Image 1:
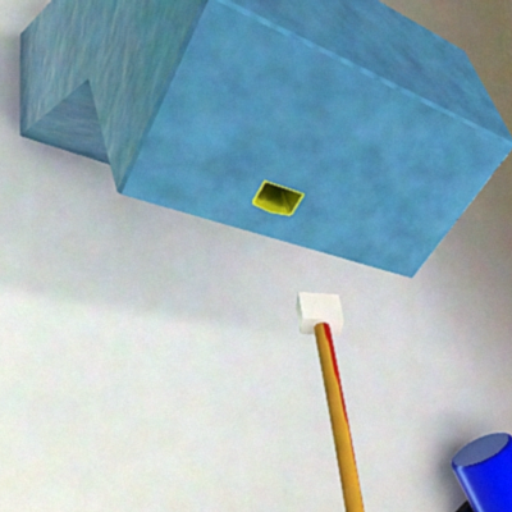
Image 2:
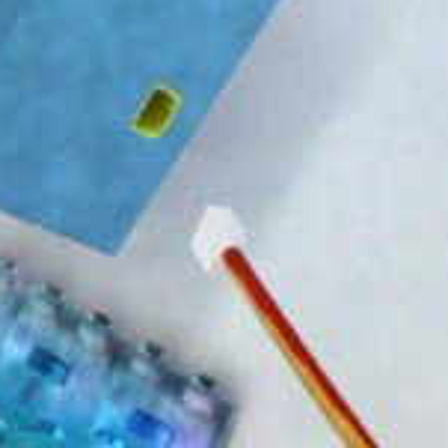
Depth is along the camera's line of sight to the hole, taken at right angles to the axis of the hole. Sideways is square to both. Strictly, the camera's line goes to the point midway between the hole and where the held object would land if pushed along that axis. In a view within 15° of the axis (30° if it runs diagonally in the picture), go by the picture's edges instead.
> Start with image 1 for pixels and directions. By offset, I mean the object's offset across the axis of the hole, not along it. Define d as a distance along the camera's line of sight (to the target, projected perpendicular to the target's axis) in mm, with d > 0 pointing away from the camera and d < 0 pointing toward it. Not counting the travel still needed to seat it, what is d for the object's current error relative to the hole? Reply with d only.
-6.3
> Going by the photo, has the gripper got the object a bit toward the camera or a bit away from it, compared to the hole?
A bit toward the camera, 6.3 mm.
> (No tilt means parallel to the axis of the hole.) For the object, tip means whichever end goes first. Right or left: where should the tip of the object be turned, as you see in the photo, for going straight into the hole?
left
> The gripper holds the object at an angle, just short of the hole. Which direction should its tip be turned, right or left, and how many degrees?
Left, 5 degrees
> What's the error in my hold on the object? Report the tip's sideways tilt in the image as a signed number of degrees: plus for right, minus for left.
5°
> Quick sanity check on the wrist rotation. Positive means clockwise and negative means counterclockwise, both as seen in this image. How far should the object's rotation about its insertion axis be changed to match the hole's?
20°
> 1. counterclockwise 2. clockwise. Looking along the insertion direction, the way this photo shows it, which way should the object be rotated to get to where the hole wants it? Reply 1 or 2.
2
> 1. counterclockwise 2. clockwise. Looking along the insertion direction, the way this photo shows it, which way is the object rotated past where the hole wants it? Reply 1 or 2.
1
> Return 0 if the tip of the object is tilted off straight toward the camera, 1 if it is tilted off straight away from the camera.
1
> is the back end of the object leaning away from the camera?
no
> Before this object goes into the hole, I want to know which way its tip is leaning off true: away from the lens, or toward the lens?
Away from the lens
